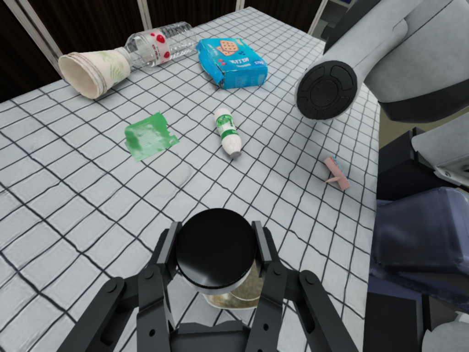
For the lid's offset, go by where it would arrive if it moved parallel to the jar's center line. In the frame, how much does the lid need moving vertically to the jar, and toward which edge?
12.5 mm, toward the bottom edge

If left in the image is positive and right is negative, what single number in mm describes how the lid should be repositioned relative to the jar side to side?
-31.5 mm

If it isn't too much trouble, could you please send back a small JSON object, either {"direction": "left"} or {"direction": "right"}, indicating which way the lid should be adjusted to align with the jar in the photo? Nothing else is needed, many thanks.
{"direction": "right"}

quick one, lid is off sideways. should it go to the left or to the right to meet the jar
to the right

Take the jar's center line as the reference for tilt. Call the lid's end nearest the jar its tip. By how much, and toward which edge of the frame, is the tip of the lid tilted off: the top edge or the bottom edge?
19° toward the bottom edge

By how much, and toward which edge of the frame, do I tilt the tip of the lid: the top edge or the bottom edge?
19° toward the top edge

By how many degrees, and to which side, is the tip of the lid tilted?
6° to the right

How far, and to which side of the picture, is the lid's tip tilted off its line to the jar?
6° to the right
